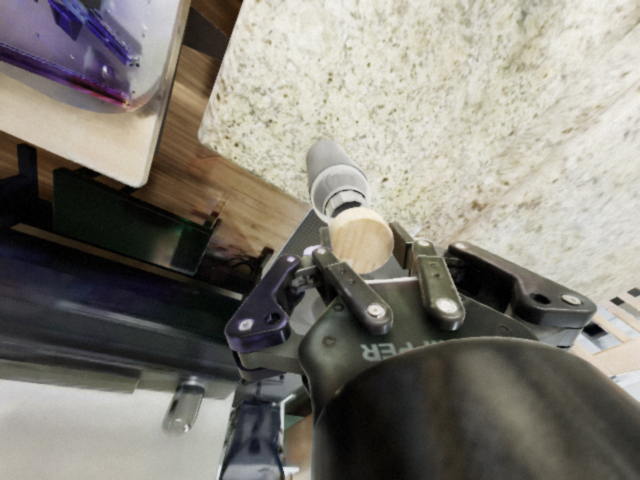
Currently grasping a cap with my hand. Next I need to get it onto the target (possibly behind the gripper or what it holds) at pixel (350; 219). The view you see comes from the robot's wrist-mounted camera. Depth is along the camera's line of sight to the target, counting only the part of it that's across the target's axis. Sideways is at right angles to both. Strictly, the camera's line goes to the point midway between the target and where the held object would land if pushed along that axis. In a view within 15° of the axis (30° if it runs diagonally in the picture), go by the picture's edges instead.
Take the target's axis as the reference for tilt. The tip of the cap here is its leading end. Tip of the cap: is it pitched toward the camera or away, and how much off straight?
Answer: Away, 9°
